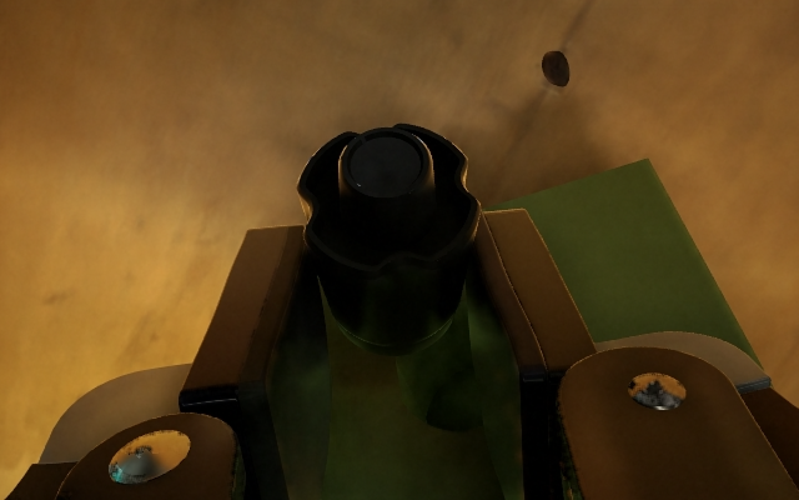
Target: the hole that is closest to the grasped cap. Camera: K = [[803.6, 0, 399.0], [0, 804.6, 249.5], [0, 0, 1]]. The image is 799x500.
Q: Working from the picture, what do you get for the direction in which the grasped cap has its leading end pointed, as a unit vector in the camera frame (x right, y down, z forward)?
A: [0.03, 0.51, 0.86]

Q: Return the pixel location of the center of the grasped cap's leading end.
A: (394, 299)

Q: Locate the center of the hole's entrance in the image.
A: (468, 360)

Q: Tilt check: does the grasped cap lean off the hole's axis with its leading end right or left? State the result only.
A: Left

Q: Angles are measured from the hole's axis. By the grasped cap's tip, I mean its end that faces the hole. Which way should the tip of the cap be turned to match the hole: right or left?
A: Right

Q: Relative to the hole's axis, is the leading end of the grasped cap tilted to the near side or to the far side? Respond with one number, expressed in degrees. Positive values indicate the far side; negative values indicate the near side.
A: 14

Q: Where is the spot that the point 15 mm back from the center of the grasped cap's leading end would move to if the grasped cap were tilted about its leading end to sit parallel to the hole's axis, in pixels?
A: (357, 222)

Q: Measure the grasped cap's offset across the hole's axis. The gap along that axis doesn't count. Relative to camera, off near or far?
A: Far

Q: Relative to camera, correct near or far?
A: Near

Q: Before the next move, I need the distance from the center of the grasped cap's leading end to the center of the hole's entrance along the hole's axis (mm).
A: 13.4

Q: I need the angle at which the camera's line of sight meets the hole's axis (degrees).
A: 33

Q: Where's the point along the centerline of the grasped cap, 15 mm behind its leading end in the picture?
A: (390, 237)

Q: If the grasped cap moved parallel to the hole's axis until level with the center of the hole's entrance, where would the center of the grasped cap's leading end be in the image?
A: (421, 355)
